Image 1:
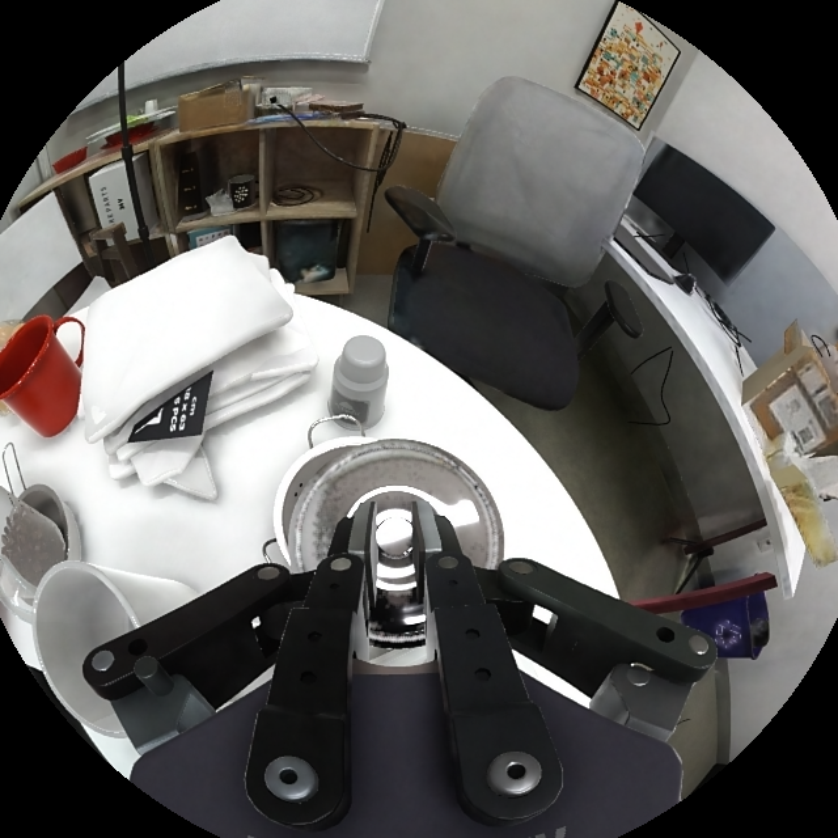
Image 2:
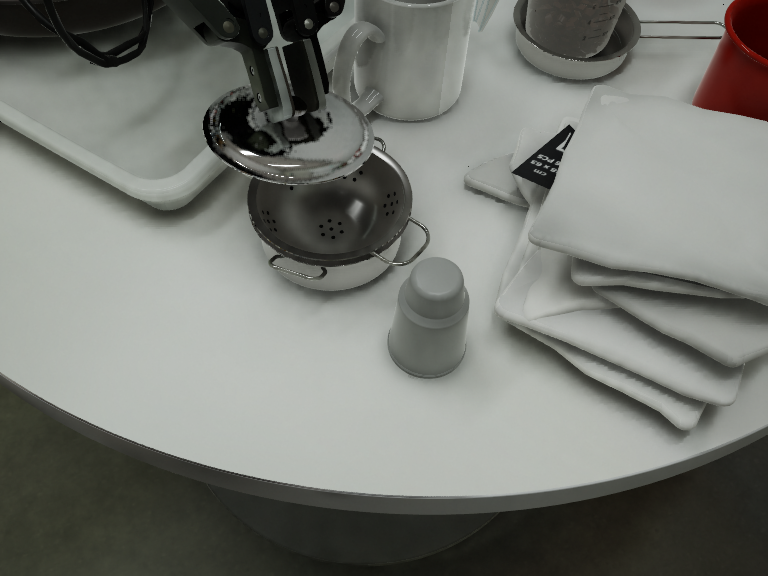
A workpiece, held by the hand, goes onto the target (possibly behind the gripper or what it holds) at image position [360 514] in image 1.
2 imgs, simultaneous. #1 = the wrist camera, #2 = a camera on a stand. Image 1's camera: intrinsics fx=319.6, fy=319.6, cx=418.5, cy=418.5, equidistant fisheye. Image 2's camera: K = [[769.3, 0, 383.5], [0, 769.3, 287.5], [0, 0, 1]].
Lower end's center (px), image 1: (396, 541)
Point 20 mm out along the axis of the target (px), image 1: (363, 505)
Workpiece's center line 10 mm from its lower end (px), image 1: (396, 538)
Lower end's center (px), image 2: (289, 130)
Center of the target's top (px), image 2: (330, 194)
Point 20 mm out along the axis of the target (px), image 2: (329, 171)
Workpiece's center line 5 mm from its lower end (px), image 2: (290, 123)
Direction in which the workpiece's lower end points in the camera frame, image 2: [-0.15, 0.68, 0.71]
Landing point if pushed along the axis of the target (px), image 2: (294, 180)
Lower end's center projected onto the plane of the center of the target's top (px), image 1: (383, 551)
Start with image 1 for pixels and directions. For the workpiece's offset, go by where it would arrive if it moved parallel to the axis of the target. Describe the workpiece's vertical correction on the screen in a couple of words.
Move it up
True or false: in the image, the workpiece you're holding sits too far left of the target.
False
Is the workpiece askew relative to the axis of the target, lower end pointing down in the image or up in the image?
Up
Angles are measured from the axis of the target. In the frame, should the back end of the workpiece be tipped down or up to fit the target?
up
